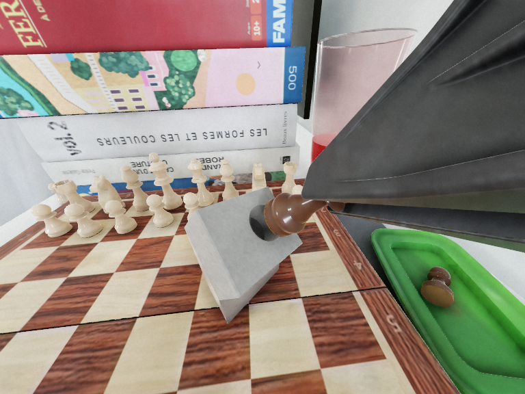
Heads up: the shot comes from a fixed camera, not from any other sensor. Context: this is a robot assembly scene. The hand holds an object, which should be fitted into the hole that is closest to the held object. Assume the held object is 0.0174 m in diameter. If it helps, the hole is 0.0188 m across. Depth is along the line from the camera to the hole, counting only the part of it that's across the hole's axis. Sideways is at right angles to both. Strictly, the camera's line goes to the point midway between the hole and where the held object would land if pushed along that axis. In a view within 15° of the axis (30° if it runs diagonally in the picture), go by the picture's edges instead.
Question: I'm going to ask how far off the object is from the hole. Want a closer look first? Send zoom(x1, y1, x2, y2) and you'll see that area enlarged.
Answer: zoom(240, 180, 340, 280)
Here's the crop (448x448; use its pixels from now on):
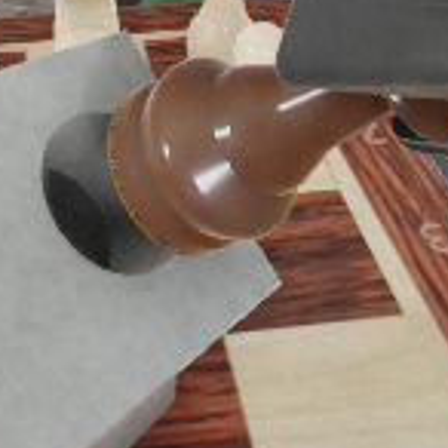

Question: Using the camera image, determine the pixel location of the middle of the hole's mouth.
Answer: (117, 189)

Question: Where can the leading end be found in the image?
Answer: (176, 168)

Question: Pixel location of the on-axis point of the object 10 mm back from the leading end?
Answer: (253, 132)

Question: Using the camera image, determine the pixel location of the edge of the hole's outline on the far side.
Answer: (168, 156)

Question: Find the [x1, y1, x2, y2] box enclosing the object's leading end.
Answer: [107, 87, 238, 257]

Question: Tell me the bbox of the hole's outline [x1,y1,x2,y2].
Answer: [41, 111, 186, 274]

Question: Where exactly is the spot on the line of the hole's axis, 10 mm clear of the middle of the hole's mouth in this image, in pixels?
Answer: (172, 152)

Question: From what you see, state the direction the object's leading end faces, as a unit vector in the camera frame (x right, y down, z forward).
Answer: [-0.62, 0.40, 0.68]

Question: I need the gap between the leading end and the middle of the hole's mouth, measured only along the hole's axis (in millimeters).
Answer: 11 mm

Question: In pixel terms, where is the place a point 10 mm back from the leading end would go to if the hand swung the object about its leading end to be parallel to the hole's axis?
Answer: (244, 124)

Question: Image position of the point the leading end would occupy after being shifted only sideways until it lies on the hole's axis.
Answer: (176, 150)

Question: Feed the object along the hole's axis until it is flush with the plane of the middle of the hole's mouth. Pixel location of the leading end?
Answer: (116, 206)

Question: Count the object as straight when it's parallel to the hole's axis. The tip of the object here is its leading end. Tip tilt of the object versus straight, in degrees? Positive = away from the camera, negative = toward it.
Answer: -3°

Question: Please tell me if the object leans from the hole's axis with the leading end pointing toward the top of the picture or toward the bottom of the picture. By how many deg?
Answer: Up, 6°

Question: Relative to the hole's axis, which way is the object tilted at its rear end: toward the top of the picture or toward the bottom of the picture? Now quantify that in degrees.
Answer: Down, 6°

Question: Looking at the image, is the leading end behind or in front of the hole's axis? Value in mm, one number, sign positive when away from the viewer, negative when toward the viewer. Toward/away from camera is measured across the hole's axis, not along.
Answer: -1

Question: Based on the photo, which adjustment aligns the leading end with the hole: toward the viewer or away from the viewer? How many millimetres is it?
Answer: Away, 1 mm
